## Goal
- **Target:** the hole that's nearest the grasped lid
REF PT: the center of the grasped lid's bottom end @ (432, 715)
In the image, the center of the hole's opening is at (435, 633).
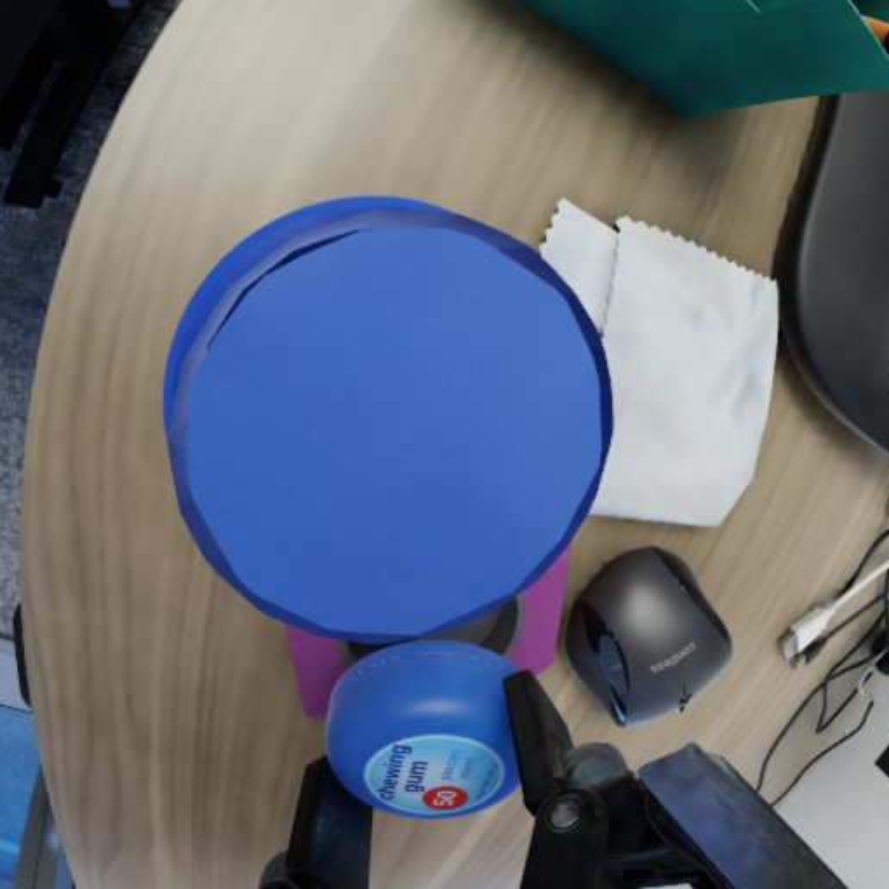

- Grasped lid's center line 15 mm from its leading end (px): (434, 759)
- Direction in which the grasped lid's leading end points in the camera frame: [-0.08, -0.49, 0.87]
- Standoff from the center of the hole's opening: 34.5 mm
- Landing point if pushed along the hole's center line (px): (401, 638)
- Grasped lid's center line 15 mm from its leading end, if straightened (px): (450, 757)
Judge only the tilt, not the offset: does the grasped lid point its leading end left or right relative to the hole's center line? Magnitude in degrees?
15 degrees right
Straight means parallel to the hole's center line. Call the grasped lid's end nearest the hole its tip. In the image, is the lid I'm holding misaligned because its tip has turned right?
Yes
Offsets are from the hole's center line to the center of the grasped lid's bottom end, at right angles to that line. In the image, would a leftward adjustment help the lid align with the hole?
No
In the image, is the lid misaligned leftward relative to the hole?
Yes
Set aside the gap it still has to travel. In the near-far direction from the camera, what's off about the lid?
It's too near the camera.
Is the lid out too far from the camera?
No
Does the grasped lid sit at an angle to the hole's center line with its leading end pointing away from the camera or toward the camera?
Away
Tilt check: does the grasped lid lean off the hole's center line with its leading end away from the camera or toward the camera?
Away
